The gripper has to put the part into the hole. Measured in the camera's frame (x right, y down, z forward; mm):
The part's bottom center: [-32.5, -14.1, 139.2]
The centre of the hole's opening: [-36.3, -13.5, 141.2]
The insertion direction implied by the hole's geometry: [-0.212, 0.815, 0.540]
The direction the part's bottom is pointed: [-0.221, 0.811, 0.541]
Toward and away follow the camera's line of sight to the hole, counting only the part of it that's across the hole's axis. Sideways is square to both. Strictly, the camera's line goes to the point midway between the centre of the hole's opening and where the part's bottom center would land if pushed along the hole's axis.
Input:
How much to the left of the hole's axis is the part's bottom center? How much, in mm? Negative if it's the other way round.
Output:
-3.1
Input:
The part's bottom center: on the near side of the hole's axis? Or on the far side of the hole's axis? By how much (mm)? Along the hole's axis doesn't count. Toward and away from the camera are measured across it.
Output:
1.8 mm to the near side
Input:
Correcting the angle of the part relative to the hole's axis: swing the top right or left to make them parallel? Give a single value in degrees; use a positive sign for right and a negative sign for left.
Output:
0
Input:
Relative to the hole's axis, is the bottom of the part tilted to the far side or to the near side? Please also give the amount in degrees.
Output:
0°
